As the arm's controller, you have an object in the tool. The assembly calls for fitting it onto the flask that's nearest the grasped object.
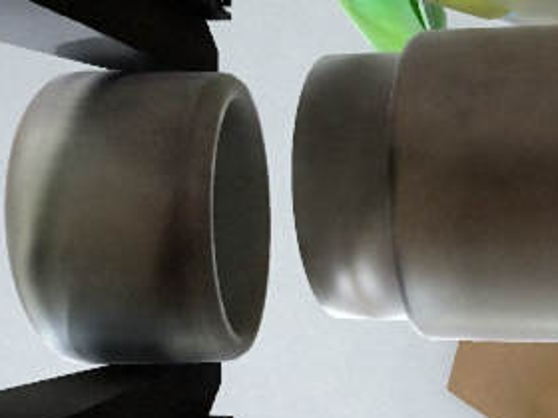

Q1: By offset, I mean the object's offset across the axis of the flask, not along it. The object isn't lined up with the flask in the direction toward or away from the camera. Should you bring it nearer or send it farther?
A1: Nearer
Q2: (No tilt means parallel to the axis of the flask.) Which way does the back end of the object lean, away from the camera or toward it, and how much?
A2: Toward the camera, 13 degrees.
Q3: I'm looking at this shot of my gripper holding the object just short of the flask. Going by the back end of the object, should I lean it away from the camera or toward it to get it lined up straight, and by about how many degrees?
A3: Away from the camera, 13°
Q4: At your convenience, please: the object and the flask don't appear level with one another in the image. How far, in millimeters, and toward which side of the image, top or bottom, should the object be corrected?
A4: Toward the top, 6.1 mm
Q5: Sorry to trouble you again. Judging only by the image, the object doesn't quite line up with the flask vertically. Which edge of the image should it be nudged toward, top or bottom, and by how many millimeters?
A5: Top, 6.1 mm
